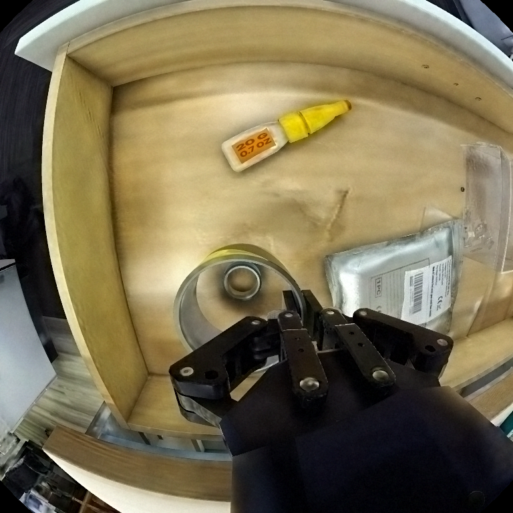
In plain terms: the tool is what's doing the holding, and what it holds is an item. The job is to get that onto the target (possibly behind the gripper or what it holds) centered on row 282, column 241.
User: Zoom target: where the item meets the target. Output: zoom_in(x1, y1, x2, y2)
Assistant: zoom_in(150, 220, 330, 400)
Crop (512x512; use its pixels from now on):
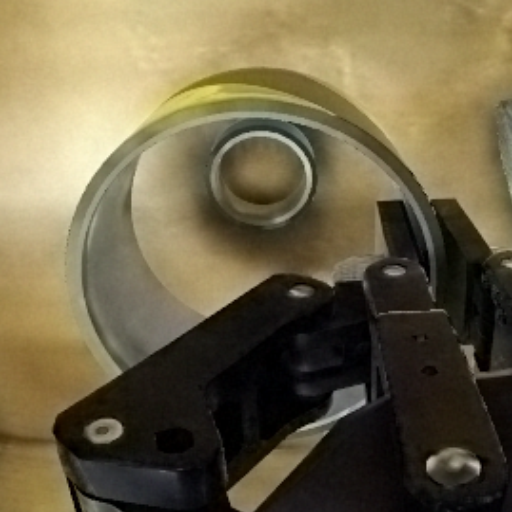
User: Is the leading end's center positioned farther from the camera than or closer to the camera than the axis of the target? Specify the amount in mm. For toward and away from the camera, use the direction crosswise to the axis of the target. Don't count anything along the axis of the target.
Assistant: 6.4 mm farther
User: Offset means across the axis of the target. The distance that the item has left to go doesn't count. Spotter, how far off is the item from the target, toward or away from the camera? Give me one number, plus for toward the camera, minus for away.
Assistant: -6.4 mm
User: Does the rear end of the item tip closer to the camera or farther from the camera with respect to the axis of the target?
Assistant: closer
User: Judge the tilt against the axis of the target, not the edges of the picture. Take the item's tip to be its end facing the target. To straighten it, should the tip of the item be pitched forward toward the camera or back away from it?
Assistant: The tip should be pitched forward toward the camera.
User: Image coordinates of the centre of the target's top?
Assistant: x=261, y=179
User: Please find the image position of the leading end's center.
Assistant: x=262, y=213
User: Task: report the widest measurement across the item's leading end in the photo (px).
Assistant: 291
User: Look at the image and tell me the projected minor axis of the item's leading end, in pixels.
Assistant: 272
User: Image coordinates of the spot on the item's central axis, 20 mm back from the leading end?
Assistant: x=259, y=238
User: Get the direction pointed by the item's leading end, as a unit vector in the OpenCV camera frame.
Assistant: [-0.02, -0.17, 0.98]
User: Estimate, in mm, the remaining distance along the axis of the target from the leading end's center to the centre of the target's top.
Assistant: 11.0 mm
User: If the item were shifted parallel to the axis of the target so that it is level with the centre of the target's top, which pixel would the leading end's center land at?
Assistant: x=263, y=198
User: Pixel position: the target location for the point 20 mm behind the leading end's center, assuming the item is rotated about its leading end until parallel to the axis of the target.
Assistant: x=260, y=243
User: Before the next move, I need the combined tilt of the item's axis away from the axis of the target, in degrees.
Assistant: 5
